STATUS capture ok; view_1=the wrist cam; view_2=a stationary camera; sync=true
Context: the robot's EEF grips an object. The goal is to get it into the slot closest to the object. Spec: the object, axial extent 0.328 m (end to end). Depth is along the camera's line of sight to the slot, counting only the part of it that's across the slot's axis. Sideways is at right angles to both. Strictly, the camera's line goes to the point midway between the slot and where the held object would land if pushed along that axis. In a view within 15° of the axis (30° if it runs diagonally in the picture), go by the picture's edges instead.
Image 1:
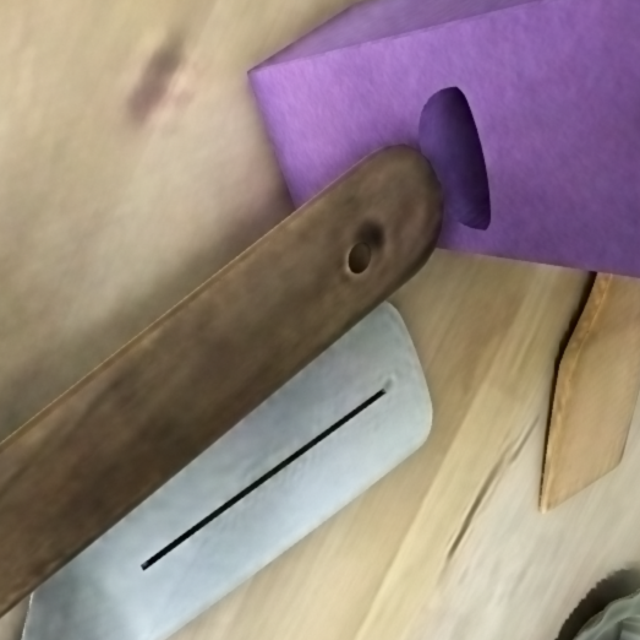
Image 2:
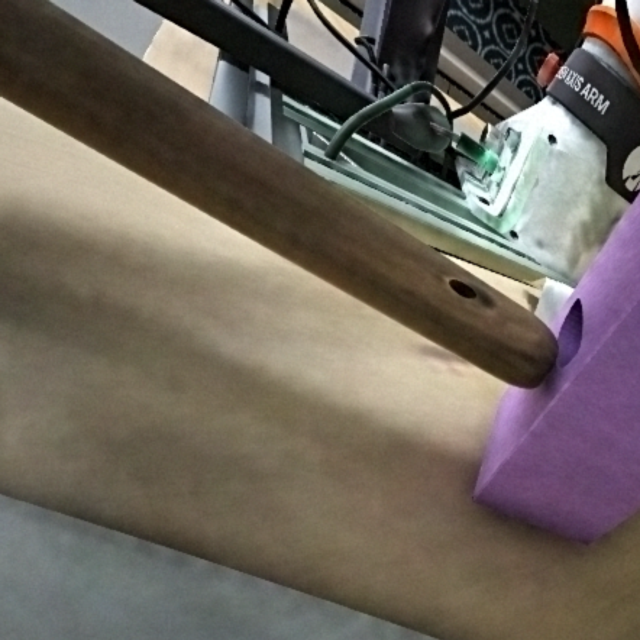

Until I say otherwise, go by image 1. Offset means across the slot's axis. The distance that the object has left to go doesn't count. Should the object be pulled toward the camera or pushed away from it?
pulled
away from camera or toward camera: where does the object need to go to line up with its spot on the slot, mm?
toward camera, 9 mm
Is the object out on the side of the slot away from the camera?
Yes
